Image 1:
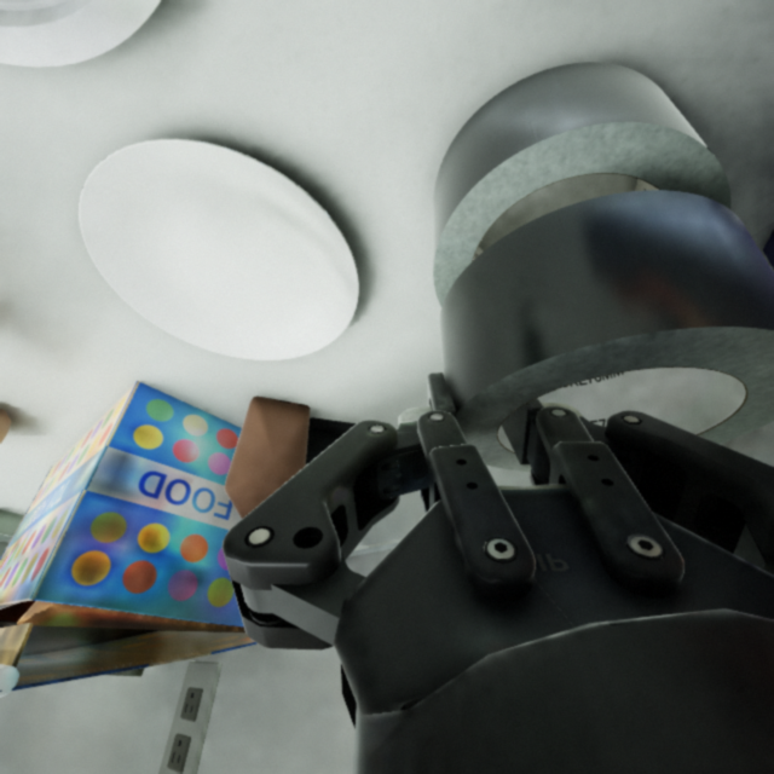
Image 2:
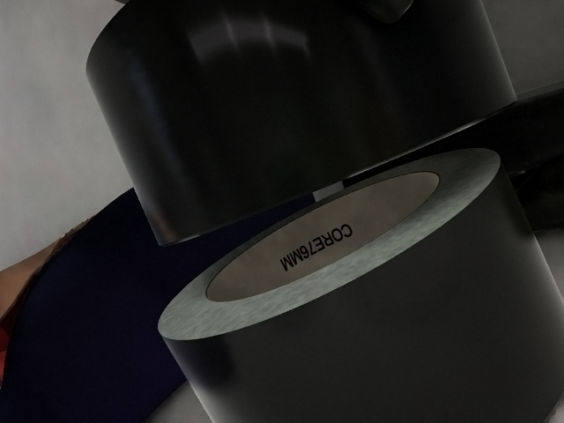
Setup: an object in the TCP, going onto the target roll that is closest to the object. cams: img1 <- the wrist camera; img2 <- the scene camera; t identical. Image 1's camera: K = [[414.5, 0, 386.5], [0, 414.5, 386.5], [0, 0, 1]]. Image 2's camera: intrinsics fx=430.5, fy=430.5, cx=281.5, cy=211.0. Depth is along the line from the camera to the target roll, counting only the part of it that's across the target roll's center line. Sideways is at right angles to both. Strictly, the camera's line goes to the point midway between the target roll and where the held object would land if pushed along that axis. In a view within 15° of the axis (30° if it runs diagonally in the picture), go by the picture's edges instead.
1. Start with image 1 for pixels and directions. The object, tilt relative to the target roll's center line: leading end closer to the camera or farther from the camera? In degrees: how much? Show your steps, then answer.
Leading end at [576, 311]
30 mm back along its center line: [594, 374]
If it were straight, that would be at [593, 369]
The difference has a component of 5.4 px farther from the camera
At about 1.5 px/mm, that's 5.4 / 1.5 = 3.6 mm
Its tail end leans asin(3.6 / 30) = 7° that way, so its leading end points closer to the camera
Answer: Closer, 7°

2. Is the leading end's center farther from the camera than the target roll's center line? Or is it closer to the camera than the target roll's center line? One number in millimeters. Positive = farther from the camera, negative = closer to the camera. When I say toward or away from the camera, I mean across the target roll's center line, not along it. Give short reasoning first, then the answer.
Image 1: leading end at [576, 311], target roll at [567, 268]
Image 2: leading end at [328, 177], target roll at [317, 229]
Let g be the gap along the axis, d the offset away from image 1's camera, and s the offset to the right in image 1
s ≈ -1.1 mm
In image 1 it looks 18.1 mm out along the axis: 0.68 g + 0.74 d = 18.1
In image 2 it looks 13.4 mm out along the axis: 0.98 g + 0.13 d + 0.16 s = 13.4
Solving: g = 12.1 mm, d = 13.4 mm
Answer: +13.4

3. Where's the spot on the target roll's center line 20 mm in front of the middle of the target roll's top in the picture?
[577, 303]

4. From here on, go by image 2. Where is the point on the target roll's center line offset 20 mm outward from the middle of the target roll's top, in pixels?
[287, 172]

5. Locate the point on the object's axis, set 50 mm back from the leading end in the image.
[269, 30]

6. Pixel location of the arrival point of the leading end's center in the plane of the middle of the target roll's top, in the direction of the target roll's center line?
[344, 210]

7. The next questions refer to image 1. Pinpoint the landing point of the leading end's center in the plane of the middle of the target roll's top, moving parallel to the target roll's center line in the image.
[571, 291]
